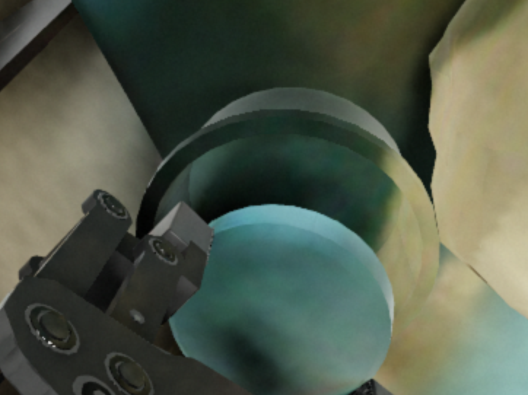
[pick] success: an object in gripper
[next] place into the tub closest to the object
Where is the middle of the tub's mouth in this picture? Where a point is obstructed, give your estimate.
(286, 254)
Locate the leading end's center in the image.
(285, 295)
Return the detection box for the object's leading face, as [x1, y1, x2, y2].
[182, 202, 391, 377]
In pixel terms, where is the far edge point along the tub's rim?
(272, 357)
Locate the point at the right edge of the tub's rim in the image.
(420, 272)
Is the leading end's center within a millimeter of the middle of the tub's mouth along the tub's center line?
no
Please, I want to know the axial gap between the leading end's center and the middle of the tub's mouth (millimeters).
28.5 mm
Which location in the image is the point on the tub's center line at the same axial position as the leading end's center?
(275, 332)
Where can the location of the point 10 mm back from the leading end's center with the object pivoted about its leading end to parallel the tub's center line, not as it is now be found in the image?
(281, 326)
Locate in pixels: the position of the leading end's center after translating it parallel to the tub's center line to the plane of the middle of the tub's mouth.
(295, 220)
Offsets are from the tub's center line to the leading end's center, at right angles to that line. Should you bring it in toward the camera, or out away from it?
Out away from it
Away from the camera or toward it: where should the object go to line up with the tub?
Away from it
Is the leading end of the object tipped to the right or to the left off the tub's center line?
right
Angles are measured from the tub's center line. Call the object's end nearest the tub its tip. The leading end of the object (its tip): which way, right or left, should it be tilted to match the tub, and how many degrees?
Left, 5.9°
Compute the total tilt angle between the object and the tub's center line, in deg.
6.0°
